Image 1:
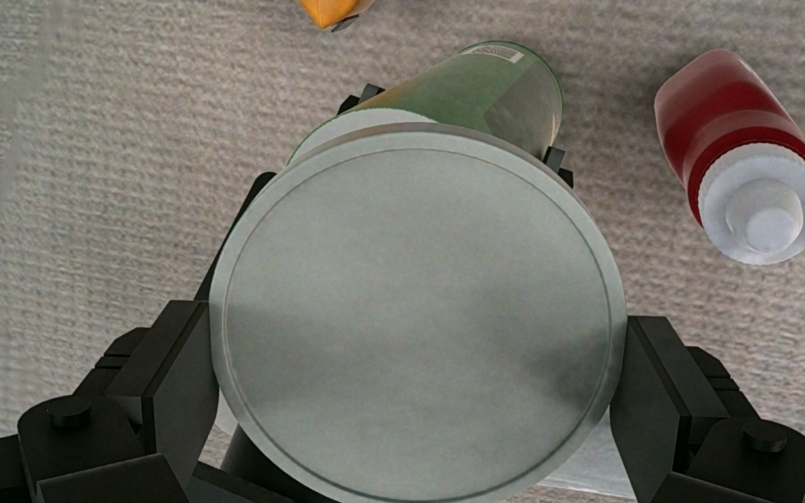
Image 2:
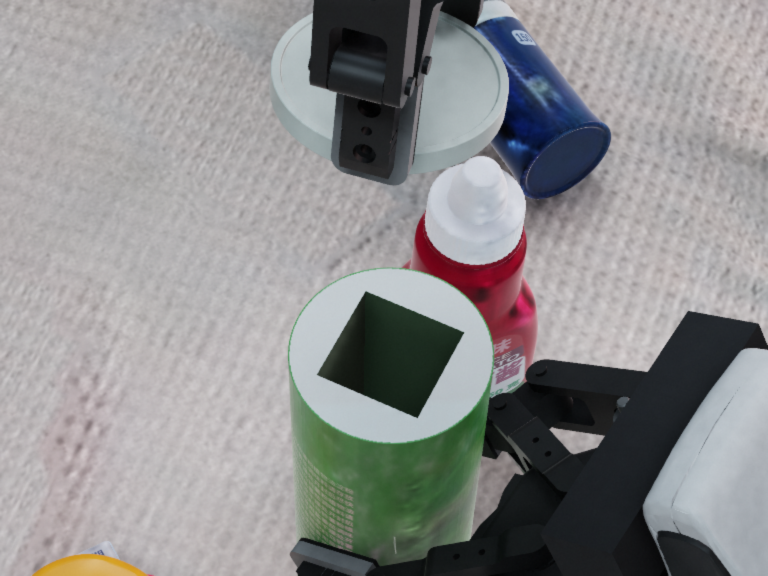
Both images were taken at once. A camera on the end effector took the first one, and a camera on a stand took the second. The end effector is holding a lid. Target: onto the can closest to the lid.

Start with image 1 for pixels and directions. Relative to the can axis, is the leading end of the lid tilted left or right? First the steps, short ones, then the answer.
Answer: Leading end at (416, 319)
10 mm back along its center line: (415, 344)
If it were straight, that would be at (403, 343)
The difference has a component of 12.1 px right
At about 6.02 px/mm, that's 12.1 / 6.02 = 2.0 mm
Its back end leans asin(2.0 / 10) = 12° that way, so its leading end points left
=> Left

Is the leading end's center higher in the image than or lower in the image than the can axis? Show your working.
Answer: Leading end at (416, 319), can at (386, 225)
Gap along the axis ≈ 91.7 mm
Pushed straight on, it lands at (493, 188)
Its miss has a component of 44.0 px up in the image
Scale that way ≈ 3.53 px/mm
Offset = 44.0 / 3.53 = 12.5 mm
=> Higher
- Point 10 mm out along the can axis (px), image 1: (376, 235)
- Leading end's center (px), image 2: (387, 94)
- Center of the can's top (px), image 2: (391, 352)
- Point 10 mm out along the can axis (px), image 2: (392, 336)
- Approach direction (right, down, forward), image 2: [-0.03, 0.55, 0.83]
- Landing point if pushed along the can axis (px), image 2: (379, 270)
